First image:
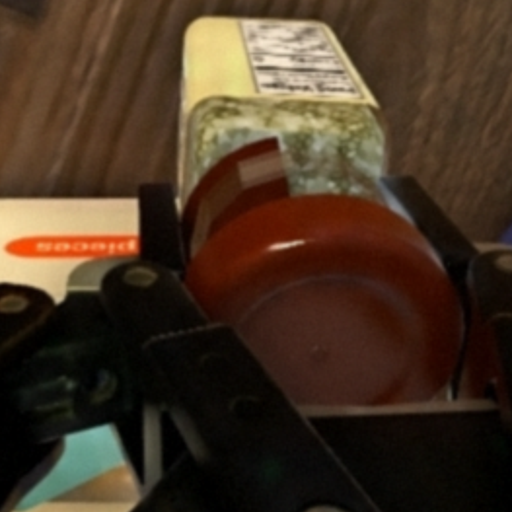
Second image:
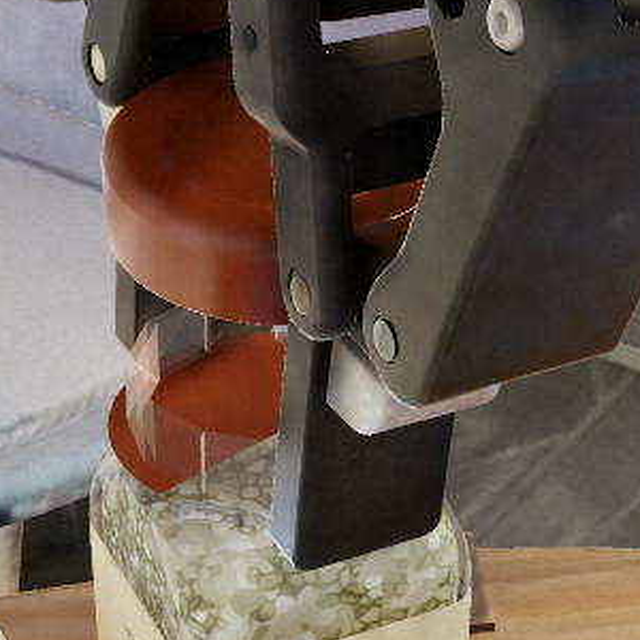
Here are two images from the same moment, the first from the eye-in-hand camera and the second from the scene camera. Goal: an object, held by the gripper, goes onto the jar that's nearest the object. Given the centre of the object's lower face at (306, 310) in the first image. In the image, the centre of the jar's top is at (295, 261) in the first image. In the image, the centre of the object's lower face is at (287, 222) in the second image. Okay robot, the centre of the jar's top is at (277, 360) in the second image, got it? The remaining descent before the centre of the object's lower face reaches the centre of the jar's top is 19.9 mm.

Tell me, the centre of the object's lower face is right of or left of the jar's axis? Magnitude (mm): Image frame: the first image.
Left, 0.3 mm
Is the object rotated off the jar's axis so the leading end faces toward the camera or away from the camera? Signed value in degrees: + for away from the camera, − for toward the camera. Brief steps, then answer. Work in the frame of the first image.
If it were straight, the object would be seen about 34° from end-on
It's seen about 38° from end-on
Its back end leans 38 - 34 = 4° away from the camera, so its leading end points toward the camera
=> -4
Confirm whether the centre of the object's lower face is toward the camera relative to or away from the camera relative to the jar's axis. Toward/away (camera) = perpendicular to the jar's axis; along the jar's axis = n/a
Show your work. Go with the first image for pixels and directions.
The first image: leading end at (306, 310), jar at (295, 261)
The second image: leading end at (287, 222), jar at (277, 360)
Let g be the gap along the axis, d the offset away from the first image's camera, and s the offset to the right in the first image
s ≈ -0.3 mm
In the first image it looks 8.4 mm out along the axis: 0.51 g + 0.86 d = 8.4
In the second image it looks 17.4 mm out along the axis: 0.83 g - 0.38 d - 0.41 s = 17.4
Solving: g = 19.9 mm, d = -2.0 mm
=> Toward
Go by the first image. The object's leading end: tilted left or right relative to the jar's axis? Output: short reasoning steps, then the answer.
Leading end at (306, 310)
10 mm back along its center line: (318, 348)
If it were straight, that would be at (315, 345)
The difference has a component of 2.7 px right
At about 6.48 px/mm, that's 2.7 / 6.48 = 0.4 mm
Its back end leans asin(0.4 / 10) = 2° that way, so its leading end points left
=> Left
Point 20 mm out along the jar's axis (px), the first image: (310, 320)
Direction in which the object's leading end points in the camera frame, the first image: [-0.04, -0.51, 0.86]
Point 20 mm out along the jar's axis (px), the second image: (276, 227)
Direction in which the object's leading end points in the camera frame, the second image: [-0.07, 0.78, 0.62]
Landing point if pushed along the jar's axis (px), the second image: (287, 353)
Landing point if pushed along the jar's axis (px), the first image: (291, 252)
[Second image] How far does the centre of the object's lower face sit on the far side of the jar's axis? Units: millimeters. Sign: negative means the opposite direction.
1.7
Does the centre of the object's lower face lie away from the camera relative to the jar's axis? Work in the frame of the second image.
Yes
